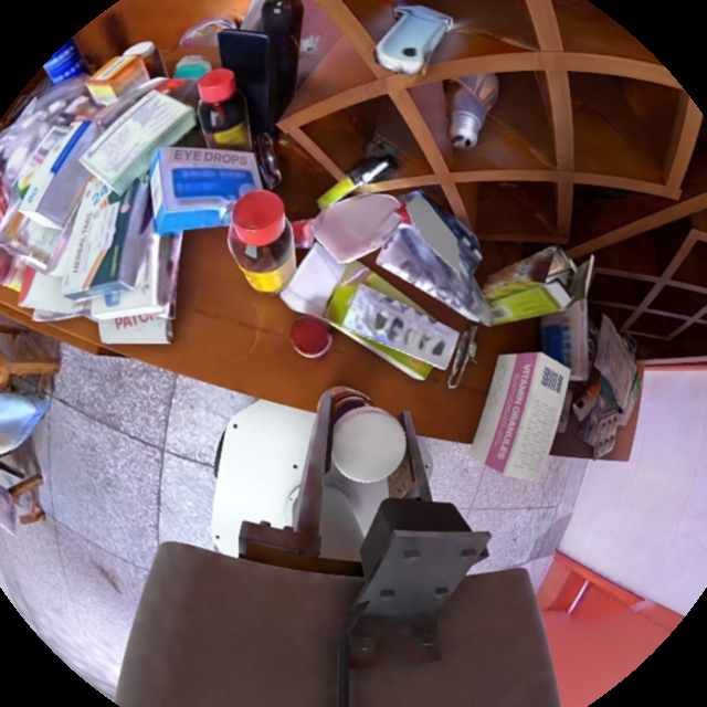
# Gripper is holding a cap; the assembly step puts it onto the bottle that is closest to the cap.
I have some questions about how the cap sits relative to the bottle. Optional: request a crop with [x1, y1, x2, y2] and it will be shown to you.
[300, 390, 420, 510]
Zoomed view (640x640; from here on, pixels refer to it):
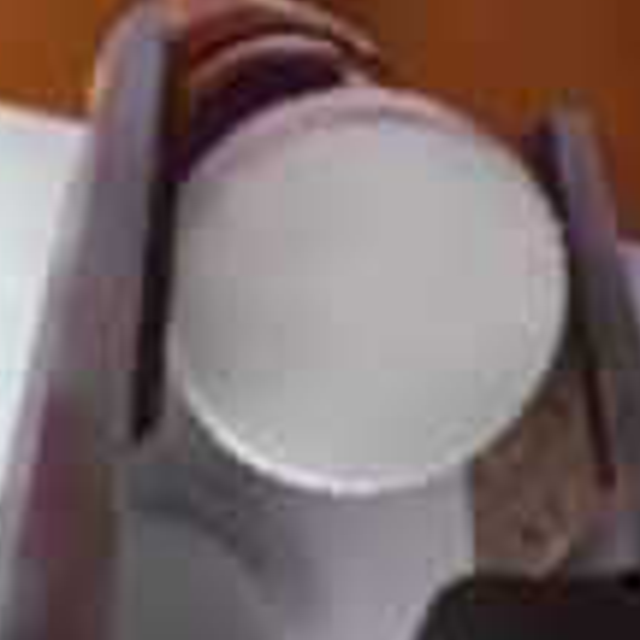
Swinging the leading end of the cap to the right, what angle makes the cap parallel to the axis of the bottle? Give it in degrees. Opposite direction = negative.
-1
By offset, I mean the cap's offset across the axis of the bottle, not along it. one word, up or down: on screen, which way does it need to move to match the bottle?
up
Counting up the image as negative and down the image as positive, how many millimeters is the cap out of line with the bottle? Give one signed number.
+3.6 mm
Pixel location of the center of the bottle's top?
[295, 179]
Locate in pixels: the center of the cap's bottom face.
[349, 276]
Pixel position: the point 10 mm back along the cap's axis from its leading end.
[373, 307]
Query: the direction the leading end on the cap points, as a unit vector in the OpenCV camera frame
[-0.17, 0.01, 0.99]
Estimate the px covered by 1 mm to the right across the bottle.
8.7
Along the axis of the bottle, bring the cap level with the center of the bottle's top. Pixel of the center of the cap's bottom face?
[287, 210]
